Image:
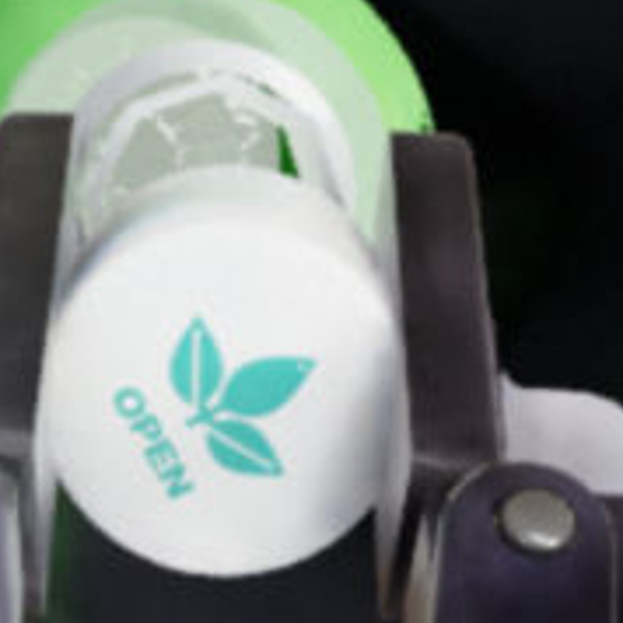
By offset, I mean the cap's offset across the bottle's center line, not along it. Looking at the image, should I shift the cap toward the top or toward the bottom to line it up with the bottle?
Shift it toward the top of the image.
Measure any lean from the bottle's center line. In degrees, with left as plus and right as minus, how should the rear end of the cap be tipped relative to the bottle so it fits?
-4°
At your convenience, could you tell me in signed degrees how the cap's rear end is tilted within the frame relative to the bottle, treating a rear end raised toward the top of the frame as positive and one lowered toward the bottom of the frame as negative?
-10°
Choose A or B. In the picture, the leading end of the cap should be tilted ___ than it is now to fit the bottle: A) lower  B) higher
A
